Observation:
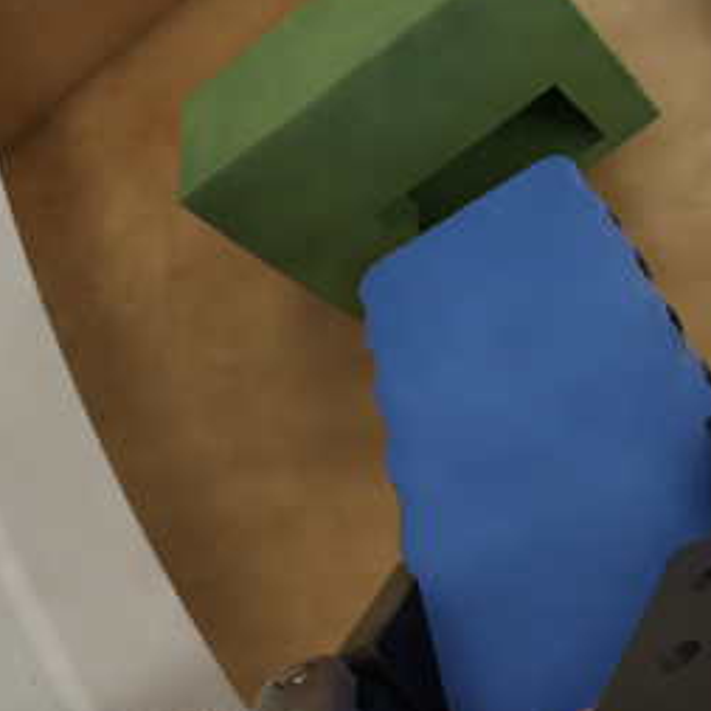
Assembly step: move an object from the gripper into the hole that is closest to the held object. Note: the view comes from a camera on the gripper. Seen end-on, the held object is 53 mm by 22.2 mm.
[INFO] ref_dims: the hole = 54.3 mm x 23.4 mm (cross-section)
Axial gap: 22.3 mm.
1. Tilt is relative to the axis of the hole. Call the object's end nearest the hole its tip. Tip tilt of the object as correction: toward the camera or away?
As correction, the tip should be tilted 10° toward the camera.
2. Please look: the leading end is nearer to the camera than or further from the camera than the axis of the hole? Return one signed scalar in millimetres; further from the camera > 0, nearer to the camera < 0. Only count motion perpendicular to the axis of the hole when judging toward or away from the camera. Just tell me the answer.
-4.6
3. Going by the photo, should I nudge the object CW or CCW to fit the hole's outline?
Nudge it 6° CCW.
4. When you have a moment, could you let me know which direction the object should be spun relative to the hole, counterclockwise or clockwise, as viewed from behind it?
Counterclockwise
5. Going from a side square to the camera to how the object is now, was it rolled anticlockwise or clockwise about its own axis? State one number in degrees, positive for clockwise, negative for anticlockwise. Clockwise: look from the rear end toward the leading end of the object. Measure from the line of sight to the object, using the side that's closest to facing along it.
-17
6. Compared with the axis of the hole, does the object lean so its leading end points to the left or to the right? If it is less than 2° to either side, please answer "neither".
neither
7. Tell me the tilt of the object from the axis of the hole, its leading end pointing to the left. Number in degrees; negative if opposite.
-1
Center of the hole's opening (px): (490, 177)
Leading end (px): (485, 241)
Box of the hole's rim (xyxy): [371, 82, 605, 259]
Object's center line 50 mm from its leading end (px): (547, 414)
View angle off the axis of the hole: 45°
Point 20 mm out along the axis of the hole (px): (514, 236)
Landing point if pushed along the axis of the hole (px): (459, 174)
